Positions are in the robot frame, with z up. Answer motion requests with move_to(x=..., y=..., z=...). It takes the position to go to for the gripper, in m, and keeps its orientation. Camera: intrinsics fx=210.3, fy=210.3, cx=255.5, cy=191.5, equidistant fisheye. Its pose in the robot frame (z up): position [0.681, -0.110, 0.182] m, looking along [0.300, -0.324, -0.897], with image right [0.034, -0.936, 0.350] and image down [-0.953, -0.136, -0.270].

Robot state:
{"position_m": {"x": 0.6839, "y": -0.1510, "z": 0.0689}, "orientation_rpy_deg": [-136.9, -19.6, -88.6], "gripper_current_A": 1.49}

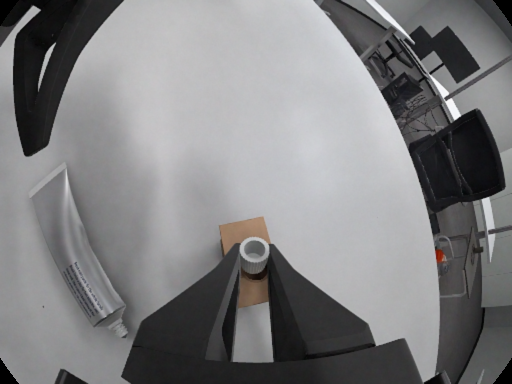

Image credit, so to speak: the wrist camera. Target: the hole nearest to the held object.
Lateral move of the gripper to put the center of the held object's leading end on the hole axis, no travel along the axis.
move_to(x=0.6834, y=-0.1530, z=0.0697)
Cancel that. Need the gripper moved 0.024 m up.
move_to(x=0.6839, y=-0.1510, z=0.0929)
